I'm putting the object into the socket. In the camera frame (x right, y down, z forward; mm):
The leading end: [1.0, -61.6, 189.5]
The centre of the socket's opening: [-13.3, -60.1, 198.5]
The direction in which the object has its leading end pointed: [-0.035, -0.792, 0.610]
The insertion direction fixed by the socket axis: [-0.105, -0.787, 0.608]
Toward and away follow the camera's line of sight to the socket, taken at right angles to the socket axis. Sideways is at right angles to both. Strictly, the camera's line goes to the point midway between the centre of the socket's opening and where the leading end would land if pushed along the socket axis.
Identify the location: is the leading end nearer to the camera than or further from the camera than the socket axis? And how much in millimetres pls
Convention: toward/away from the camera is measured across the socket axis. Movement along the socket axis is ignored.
6.6 mm nearer
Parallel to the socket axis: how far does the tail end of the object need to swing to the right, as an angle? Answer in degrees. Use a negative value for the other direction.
+4
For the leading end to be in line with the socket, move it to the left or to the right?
left
